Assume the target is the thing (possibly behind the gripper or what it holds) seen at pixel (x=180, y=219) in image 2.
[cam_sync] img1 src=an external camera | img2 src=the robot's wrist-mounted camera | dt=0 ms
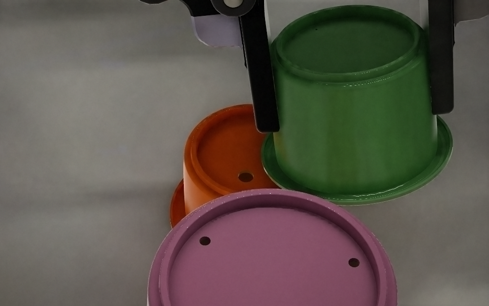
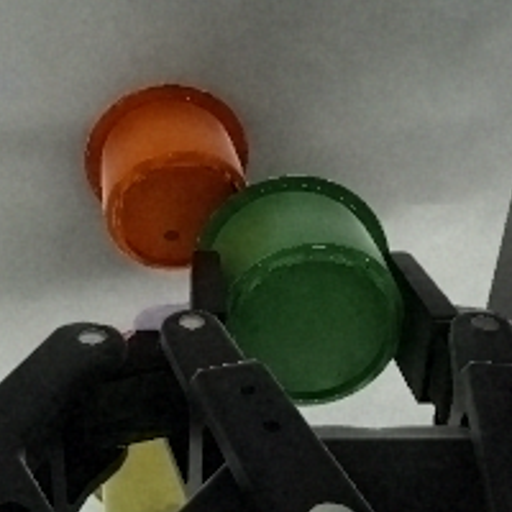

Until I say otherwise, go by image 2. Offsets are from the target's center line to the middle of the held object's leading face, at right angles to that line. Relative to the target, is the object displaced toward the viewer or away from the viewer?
Away from the viewer
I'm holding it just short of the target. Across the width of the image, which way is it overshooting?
To the right.
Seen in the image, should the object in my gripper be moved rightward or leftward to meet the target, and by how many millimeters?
Leftward, 25.0 mm
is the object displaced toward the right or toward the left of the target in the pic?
toward the right
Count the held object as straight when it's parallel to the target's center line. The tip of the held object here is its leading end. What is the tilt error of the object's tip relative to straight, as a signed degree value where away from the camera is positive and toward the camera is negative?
+17.4°
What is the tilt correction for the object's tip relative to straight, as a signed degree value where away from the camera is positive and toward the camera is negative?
-17.4°
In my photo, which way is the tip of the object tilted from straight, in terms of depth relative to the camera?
Away from the camera
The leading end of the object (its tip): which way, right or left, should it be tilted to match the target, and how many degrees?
Left, 2.5°
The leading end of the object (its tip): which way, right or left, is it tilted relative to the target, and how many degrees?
Right, 2.5°
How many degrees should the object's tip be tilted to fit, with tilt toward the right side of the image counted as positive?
-2.5°
